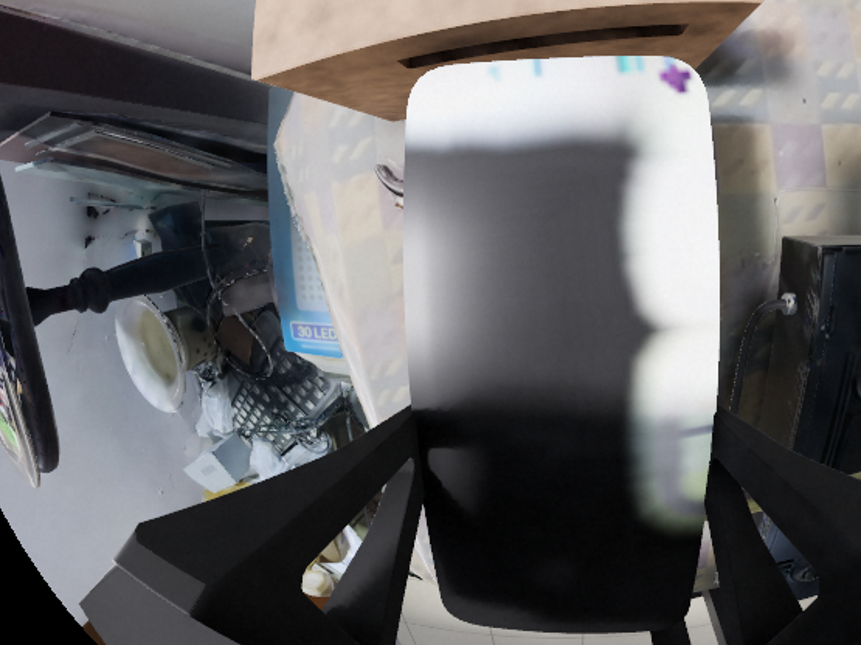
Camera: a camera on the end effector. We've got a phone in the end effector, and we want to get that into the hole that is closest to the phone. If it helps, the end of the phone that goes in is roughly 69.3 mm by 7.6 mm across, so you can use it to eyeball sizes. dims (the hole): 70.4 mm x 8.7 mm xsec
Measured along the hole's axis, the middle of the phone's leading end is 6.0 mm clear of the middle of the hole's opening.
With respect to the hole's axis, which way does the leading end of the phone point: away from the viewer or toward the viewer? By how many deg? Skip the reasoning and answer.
away, 8 degrees

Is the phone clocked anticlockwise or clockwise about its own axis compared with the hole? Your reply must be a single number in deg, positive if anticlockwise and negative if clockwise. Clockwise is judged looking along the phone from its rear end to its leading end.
0
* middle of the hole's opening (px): [540, 41]
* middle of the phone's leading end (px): [554, 62]
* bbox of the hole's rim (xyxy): [396, 23, 689, 69]
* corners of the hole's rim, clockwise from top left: [396, 60], [689, 23], [681, 35], [409, 69]
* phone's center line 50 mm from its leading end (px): [559, 279]
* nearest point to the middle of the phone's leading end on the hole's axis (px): [543, 64]
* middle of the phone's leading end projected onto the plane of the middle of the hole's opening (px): [552, 39]
